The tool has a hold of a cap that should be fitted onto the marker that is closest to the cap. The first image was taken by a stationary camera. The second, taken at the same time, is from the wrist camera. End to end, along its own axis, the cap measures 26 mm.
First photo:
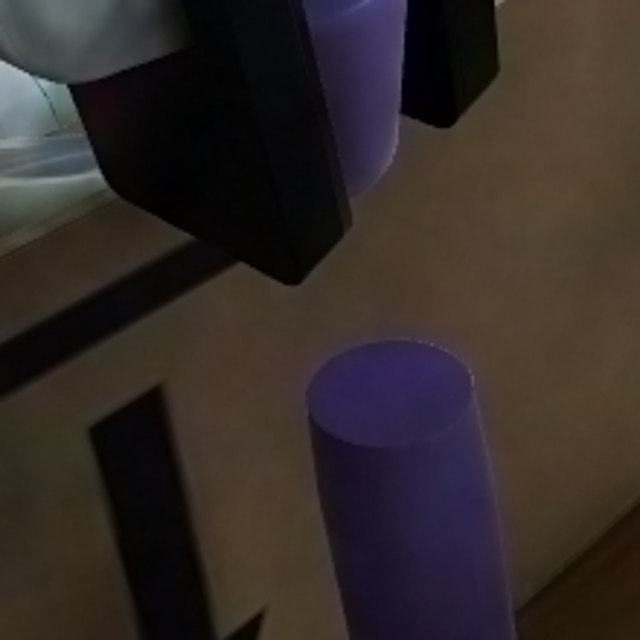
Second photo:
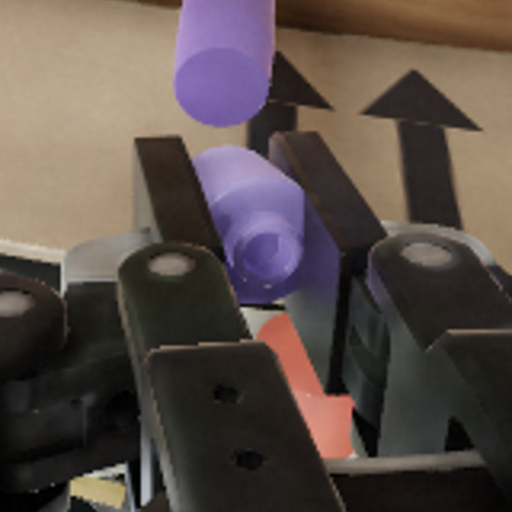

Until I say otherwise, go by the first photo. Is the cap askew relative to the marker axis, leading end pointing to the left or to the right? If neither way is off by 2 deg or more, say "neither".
Left
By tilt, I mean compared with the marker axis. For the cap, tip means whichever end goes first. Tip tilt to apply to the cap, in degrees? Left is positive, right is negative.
-3°
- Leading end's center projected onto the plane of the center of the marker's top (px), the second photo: (236, 103)
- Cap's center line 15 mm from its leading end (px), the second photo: (246, 228)
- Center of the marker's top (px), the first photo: (388, 388)
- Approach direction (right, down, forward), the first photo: [0.18, 0.91, 0.38]
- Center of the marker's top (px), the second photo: (220, 88)
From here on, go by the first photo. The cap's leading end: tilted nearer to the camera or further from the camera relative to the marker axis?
Further
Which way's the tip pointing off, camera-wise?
Away from the camera.
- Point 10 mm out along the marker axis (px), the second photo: (215, 120)
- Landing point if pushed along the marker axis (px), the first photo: (347, 394)
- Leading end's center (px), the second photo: (225, 195)
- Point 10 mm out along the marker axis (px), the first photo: (374, 297)
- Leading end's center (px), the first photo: (302, 142)
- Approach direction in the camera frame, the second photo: [0.22, -0.60, 0.76]
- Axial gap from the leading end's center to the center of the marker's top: 26.3 mm
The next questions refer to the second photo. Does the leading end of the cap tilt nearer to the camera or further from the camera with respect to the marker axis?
Further
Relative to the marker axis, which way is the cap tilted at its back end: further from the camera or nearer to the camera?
Nearer
